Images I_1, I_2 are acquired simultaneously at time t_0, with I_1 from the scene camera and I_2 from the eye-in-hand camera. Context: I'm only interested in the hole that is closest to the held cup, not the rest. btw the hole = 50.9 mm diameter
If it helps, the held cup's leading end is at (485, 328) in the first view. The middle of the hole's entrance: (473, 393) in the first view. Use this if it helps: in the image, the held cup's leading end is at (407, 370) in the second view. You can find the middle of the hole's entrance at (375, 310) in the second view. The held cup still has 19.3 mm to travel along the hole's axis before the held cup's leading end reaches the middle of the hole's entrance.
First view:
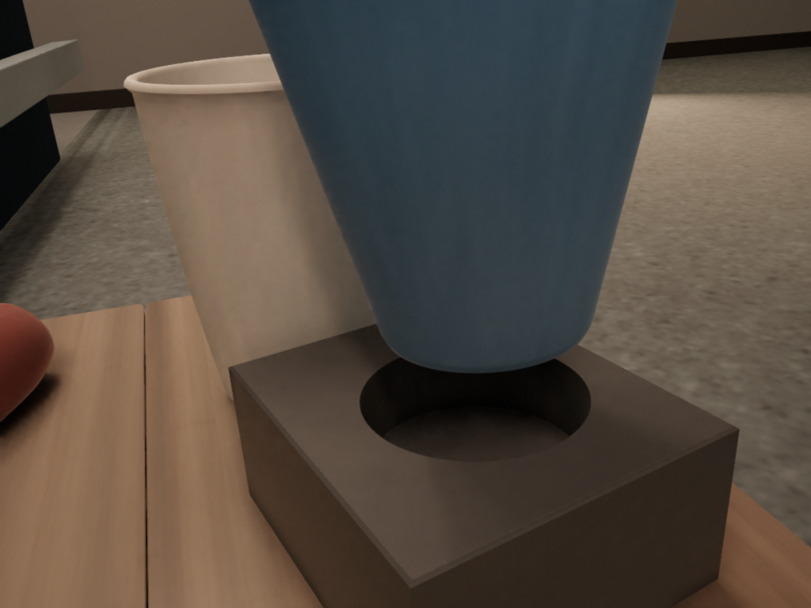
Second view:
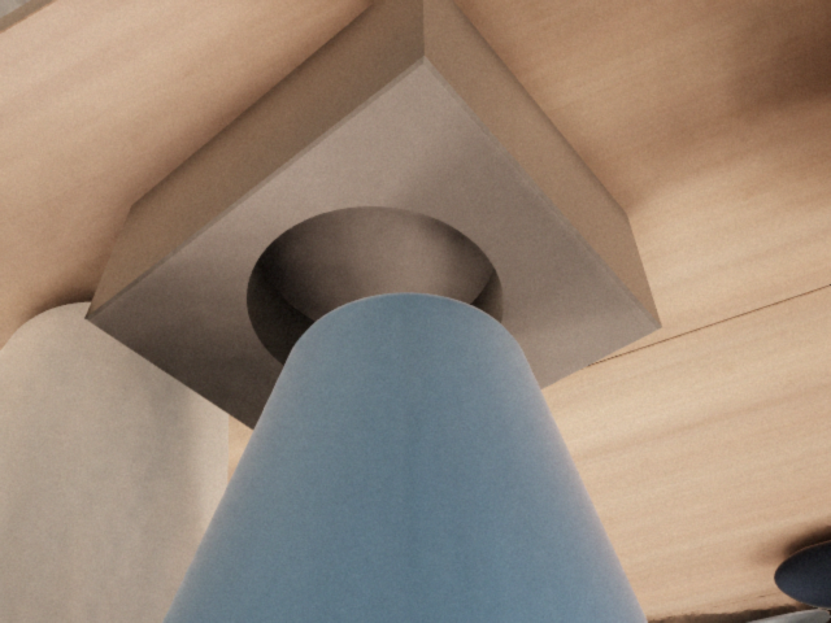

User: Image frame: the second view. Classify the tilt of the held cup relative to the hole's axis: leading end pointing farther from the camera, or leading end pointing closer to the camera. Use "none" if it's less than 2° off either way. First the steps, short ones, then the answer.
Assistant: If it were straight, the held cup would be seen about 47° from end-on
It's seen about 50° from end-on
Its rear end leans 50 - 47 = 3° farther from the camera, so its leading end points closer to the camera
Answer: Closer
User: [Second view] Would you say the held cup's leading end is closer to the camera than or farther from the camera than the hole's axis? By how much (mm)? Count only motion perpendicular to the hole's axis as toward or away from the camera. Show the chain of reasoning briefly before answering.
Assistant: The second view: leading end at (407, 370), hole at (375, 310)
The first view: leading end at (485, 328), hole at (473, 393)
Let g be the gap along the axis, d the offset away from the second view's camera, and s the offset to the right in the second view
s ≈ 6.3 mm
In the second view it looks 10.5 mm out along the axis: 0.68 g + 0.73 d - 0.02 s = 10.5
In the first view it looks 2.7 mm across the axis (right is positive): -0.99 d - 0.13 s = 2.7
Solving: g = 19.4 mm, d = -3.6 mm
Answer: Closer, 3.6 mm
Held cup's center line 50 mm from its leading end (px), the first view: (468, 75)
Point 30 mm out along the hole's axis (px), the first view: (470, 268)
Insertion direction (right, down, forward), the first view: [0.05, 0.92, 0.40]
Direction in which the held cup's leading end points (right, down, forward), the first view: [0.10, 0.91, 0.39]
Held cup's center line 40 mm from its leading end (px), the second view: (406, 579)
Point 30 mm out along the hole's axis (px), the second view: (370, 428)
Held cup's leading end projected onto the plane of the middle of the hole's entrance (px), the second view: (407, 298)
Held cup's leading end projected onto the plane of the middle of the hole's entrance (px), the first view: (486, 409)
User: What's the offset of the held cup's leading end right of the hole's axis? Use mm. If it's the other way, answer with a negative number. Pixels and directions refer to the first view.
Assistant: 2.7
